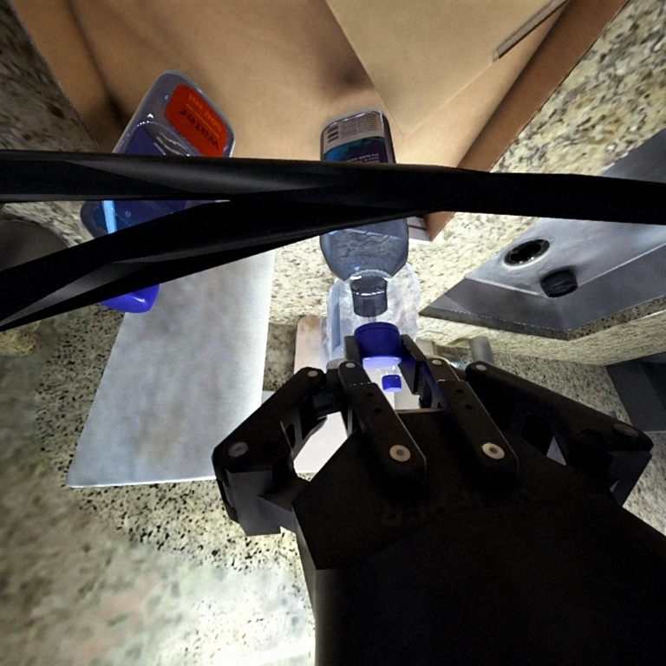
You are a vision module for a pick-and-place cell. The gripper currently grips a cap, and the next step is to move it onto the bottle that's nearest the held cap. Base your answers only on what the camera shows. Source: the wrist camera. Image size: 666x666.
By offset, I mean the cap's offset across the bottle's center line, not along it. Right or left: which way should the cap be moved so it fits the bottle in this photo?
left
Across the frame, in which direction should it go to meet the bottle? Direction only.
left
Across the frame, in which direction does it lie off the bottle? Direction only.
right
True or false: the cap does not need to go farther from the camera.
True
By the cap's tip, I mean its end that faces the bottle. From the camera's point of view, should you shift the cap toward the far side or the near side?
The near side
